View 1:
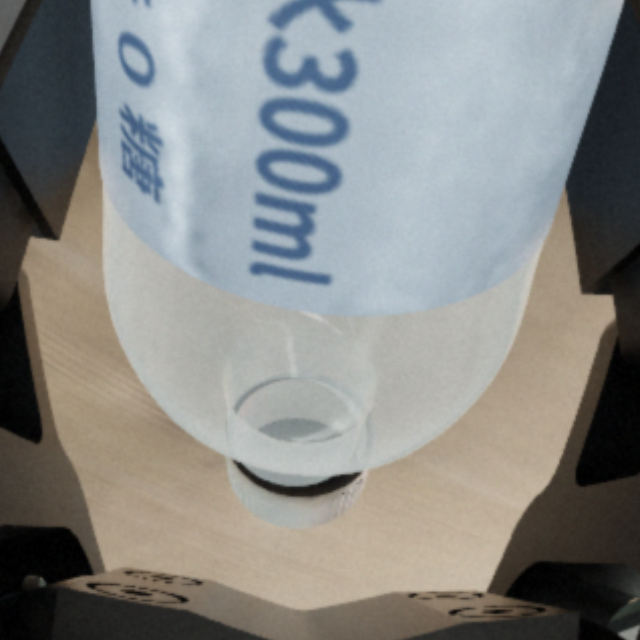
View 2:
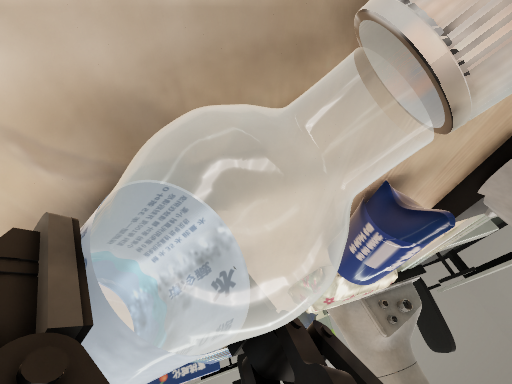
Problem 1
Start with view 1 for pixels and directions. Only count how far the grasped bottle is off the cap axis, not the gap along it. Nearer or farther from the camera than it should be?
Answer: nearer
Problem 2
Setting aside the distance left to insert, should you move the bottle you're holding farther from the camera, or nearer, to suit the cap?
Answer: Farther
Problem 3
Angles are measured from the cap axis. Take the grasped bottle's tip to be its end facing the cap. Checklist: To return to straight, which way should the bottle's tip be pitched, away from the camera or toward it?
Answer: The tip should be pitched 3° toward the camera.
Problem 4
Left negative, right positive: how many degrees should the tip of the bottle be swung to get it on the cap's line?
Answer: 2°
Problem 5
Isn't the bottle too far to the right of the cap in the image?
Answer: No
